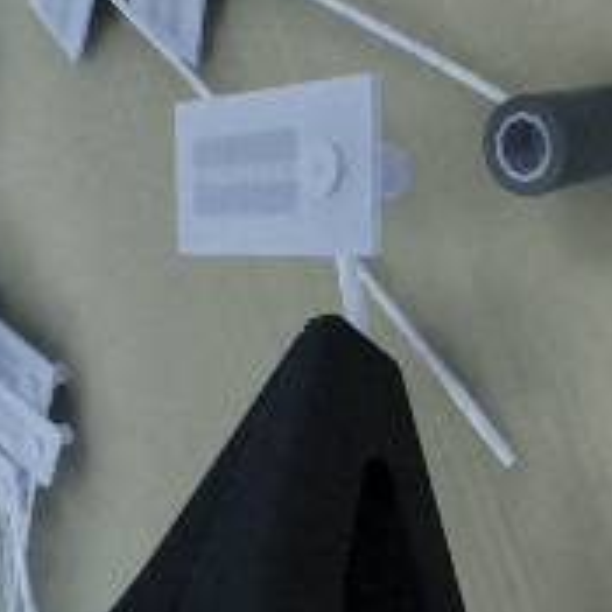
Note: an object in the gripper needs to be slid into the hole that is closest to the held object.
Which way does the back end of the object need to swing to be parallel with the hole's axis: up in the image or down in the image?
Down

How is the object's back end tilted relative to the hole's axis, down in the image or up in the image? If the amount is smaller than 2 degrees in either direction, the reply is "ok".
Up

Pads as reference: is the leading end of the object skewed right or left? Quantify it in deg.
Right, 16.7 degrees

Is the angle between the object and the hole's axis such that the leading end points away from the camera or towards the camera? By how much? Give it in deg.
Towards, 1.0 degrees

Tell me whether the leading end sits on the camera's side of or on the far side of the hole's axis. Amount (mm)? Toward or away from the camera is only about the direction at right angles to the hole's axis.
0 mm
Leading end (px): (392, 171)
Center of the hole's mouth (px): (523, 147)
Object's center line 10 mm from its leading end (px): (330, 168)
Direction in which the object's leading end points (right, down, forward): [0.70, -0.05, 0.71]
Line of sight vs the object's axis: 45.6 degrees
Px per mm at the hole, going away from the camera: 5.7
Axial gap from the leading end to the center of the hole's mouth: 27 mm
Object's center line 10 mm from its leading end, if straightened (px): (333, 182)
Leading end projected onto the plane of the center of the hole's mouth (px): (524, 146)
